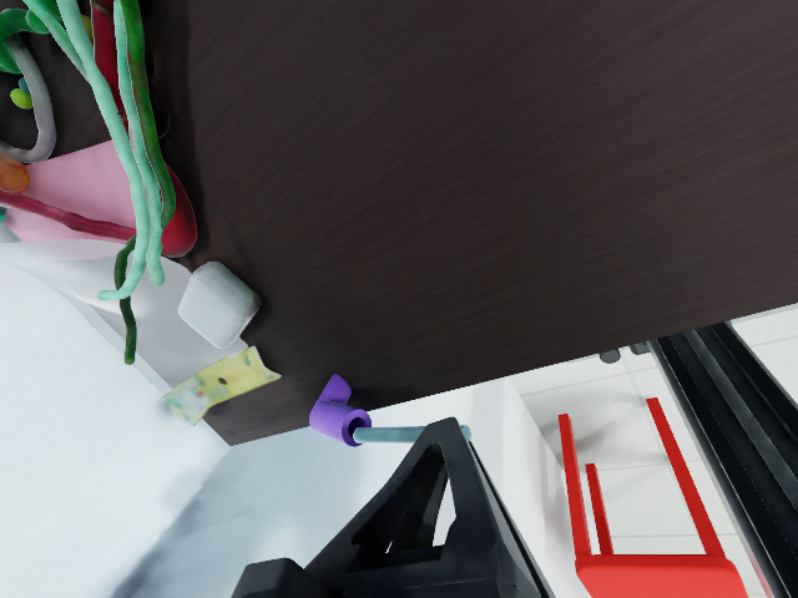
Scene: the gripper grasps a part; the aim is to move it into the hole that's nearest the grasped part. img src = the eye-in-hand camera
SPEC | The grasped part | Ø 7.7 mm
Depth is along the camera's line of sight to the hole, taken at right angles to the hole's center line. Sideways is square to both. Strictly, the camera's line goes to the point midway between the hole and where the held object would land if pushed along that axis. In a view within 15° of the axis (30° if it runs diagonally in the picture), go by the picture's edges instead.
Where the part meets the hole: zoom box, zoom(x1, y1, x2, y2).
zoom(310, 360, 440, 490)
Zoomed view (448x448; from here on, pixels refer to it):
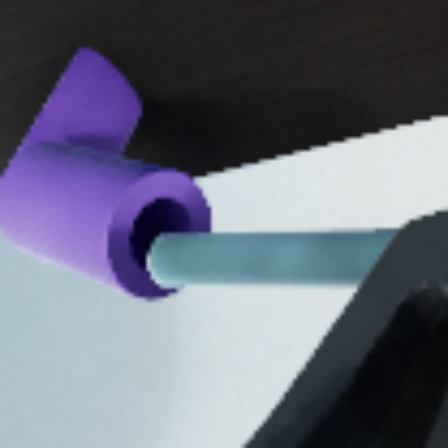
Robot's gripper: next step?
Swing the part's tail end 12° down in the image and 6° towards the camera, pivoting on its leading end. Move the part 3.2 mm up in the image. Then guide it straight in.
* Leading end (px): (166, 259)
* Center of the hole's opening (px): (161, 234)
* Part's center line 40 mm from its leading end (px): (363, 258)
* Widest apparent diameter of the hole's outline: 78 px
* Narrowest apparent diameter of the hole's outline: 60 px
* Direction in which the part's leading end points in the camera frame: [-0.74, 0.24, 0.63]
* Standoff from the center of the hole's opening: 4.8 mm
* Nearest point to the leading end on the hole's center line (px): (177, 240)
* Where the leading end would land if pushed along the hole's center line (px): (150, 254)
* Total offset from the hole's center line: 3.3 mm
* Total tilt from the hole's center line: 13°
